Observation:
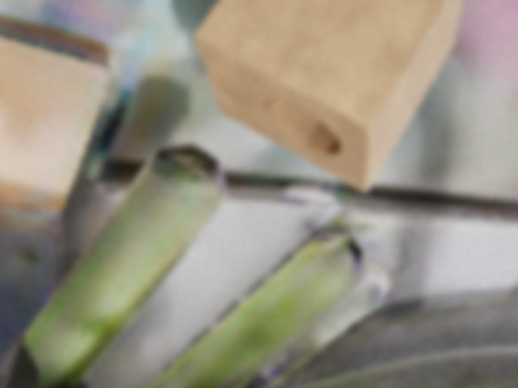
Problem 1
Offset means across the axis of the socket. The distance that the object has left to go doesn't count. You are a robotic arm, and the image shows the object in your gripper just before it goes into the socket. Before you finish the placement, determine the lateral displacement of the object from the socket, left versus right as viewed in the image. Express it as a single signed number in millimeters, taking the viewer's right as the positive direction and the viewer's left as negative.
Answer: -11.7 mm
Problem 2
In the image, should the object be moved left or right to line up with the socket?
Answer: Right
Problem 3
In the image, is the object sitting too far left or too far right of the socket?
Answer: Left
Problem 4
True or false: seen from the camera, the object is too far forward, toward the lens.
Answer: False
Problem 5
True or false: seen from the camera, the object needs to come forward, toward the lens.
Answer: True
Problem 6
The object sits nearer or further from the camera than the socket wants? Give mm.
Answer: Further, 8.1 mm.
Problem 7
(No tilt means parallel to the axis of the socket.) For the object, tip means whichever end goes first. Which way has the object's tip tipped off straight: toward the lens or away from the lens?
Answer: Toward the lens, by 15°.
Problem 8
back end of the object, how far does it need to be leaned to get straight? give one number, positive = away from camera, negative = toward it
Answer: -15°
